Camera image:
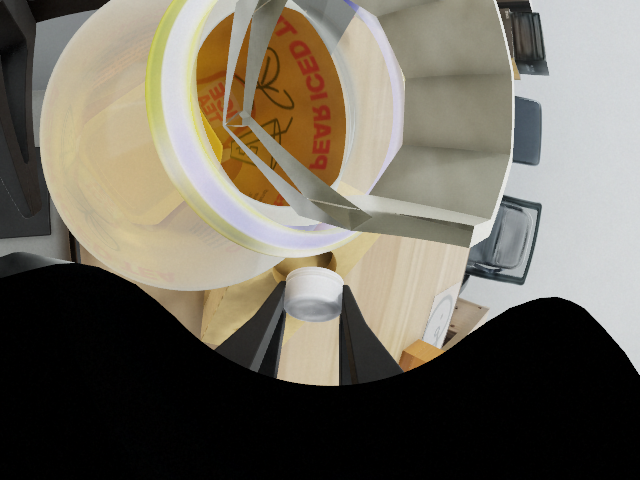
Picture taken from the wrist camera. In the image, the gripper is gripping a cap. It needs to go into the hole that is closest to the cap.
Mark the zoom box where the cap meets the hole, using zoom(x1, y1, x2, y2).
zoom(220, 190, 370, 340)
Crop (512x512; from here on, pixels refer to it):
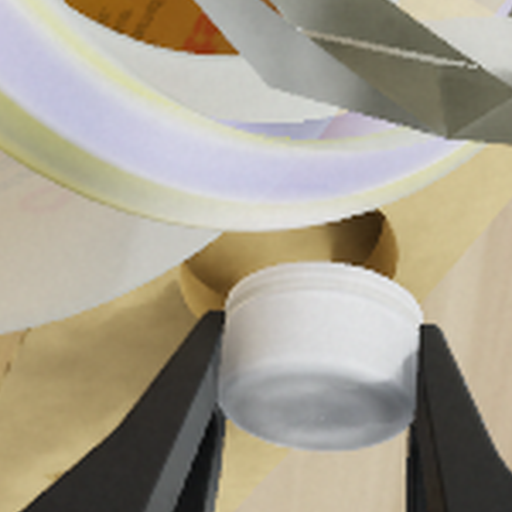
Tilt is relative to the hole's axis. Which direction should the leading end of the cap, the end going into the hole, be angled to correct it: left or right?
left
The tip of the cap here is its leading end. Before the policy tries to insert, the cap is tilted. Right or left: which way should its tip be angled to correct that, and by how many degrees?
Left, 15 degrees
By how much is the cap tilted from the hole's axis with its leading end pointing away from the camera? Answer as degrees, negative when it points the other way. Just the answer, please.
-9
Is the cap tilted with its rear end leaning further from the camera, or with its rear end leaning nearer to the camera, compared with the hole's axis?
Further
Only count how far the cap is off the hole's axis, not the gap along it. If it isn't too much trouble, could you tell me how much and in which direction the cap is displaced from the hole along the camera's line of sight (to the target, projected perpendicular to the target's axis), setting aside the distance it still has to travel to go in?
4.6 mm away from the camera
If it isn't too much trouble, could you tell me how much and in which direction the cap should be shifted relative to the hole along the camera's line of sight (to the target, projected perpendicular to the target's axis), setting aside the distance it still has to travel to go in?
4.6 mm toward the camera
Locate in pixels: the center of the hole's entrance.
[290, 271]
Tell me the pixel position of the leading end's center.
[323, 319]
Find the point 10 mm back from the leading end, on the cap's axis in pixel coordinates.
[318, 377]
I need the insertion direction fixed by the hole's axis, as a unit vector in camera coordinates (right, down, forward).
[-0.19, -0.61, 0.77]
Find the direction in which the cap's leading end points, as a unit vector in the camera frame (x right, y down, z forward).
[0.06, -0.75, 0.66]
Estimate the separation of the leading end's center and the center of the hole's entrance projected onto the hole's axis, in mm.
7.1
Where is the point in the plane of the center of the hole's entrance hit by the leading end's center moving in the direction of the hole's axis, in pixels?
[315, 286]
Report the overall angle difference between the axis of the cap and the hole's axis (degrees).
17
